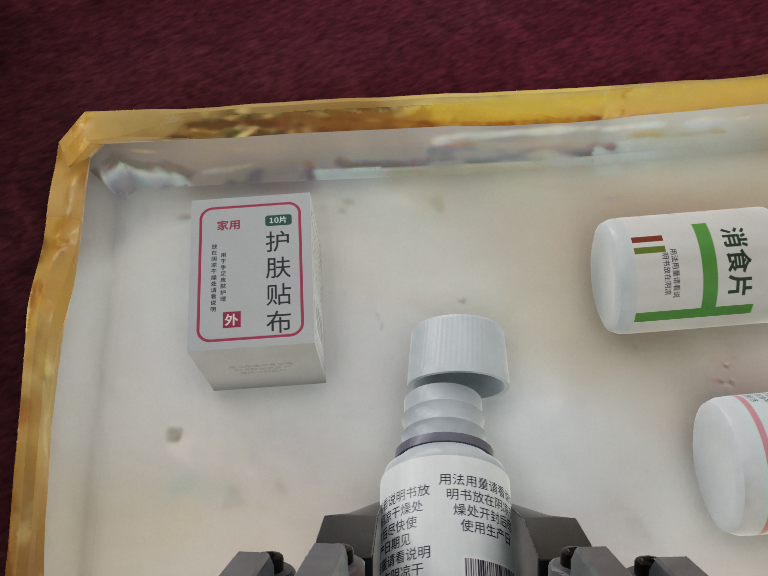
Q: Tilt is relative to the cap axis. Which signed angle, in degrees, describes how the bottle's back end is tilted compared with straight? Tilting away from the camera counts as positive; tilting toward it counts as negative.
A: -14°

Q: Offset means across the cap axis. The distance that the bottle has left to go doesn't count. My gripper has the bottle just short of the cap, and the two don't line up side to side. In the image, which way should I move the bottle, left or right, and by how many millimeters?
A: Right, 4.4 mm

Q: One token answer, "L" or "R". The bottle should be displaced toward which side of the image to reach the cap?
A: R
